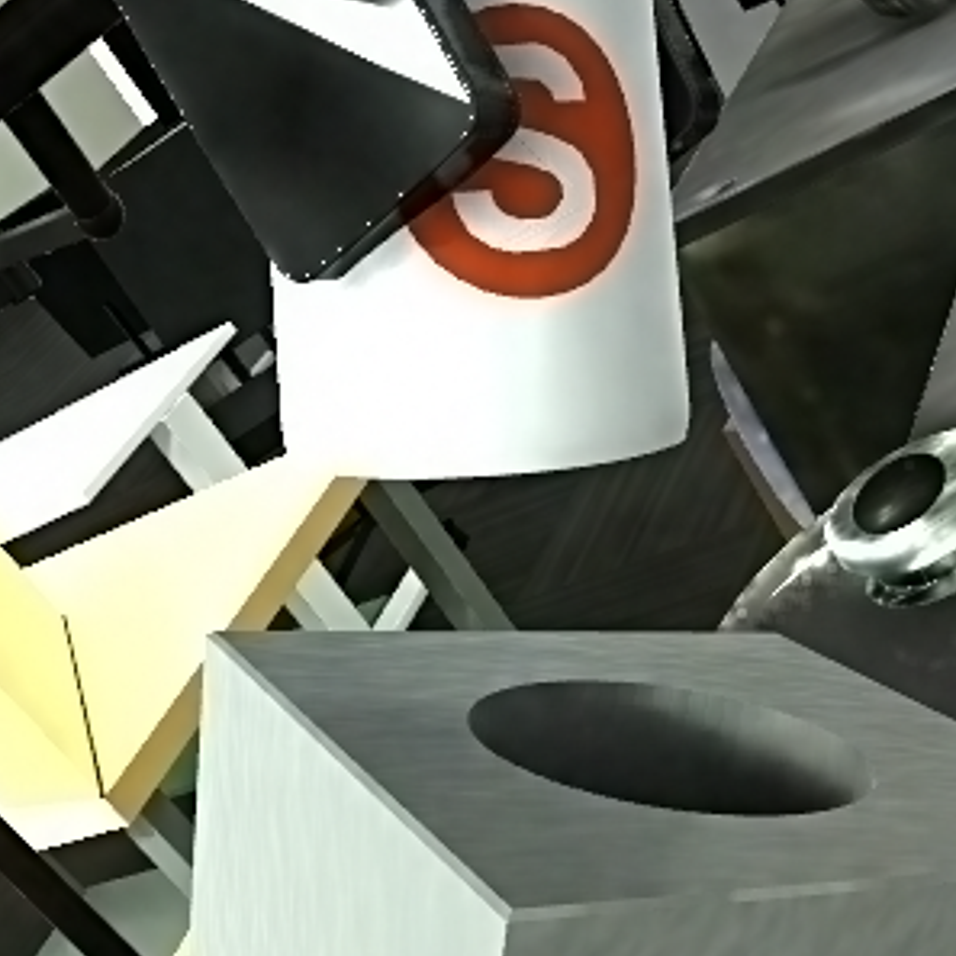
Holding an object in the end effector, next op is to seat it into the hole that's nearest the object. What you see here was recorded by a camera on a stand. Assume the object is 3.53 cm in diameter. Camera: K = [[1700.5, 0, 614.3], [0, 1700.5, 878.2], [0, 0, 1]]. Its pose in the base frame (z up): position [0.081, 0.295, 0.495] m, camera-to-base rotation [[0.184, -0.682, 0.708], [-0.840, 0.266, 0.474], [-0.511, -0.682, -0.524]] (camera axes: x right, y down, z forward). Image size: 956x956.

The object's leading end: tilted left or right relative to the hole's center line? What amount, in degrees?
11° right
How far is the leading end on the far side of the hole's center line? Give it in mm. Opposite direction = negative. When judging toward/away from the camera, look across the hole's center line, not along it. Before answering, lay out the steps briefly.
Leading end at (489, 450), hole at (672, 741)
Gap along the axis ≈ 21.2 mm
Pushed straight in, it lands at (464, 682)
Its miss has a component of 30.6 px to the far side
Scale that way ≈ 3.14 px/mm
Offset = 30.6 / 3.14 = 9.7 mm
=> 9.7
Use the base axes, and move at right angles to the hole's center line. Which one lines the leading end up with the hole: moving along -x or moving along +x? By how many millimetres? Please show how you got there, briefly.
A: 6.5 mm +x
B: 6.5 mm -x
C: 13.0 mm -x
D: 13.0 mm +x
Move right ≈ 19.3 mm, along [0.12, -0.78, -0.62]
Move to the far side ≈ -9.7 mm, along [0.91, 0.33, -0.24]
x: 19.3 × 0.12 + -9.7 × 0.91 = -6.5 mm
=> B
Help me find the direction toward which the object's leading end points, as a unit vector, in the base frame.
[-0.36, 0.38, -0.85]
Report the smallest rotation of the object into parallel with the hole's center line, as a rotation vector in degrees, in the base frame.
[10, 3, -3]
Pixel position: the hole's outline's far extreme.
(668, 686)
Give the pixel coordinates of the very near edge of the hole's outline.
(677, 810)
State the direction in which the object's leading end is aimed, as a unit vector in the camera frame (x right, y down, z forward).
[0.05, 0.93, 0.37]
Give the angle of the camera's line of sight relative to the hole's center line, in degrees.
73
